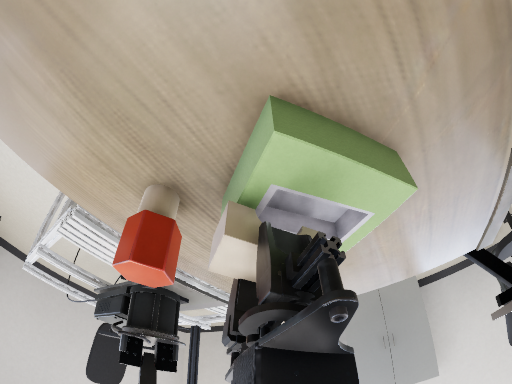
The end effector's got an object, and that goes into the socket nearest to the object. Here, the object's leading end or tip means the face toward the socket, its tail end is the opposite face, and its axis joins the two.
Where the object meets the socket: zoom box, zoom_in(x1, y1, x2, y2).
zoom_in(70, 50, 380, 360)
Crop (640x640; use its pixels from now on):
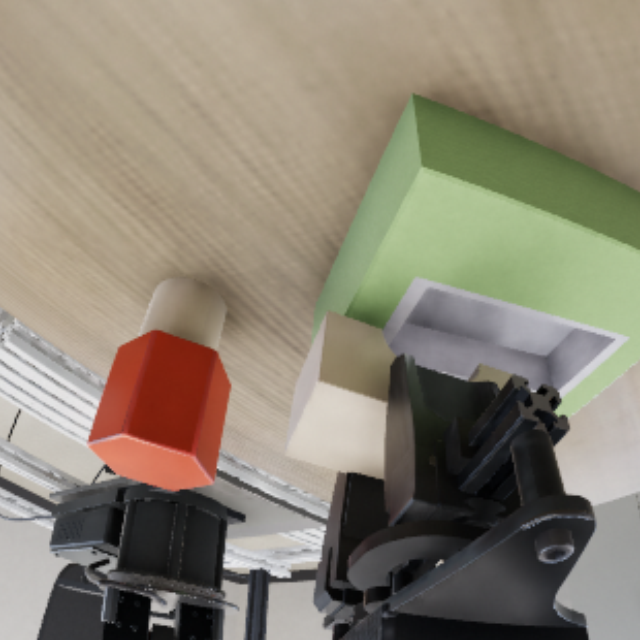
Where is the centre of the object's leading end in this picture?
(410, 381)
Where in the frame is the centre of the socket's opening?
(502, 349)
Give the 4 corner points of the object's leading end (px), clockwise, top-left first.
(327, 308), (524, 377), (477, 438), (295, 382)
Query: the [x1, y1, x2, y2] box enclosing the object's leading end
[295, 308, 524, 438]
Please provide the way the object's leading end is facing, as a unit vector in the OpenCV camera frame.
[0.01, -0.53, 0.85]
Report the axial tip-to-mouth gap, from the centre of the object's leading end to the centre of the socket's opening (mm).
10 mm
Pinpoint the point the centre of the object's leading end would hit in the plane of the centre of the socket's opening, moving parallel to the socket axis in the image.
(409, 355)
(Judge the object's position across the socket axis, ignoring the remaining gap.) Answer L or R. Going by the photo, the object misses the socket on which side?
L
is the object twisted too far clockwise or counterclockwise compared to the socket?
clockwise
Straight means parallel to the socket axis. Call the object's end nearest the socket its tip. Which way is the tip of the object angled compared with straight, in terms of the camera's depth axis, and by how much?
Away from the camera, 15.2°
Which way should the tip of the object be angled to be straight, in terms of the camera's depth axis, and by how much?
Toward the camera, 15.2°
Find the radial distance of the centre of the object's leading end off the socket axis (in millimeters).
29 mm
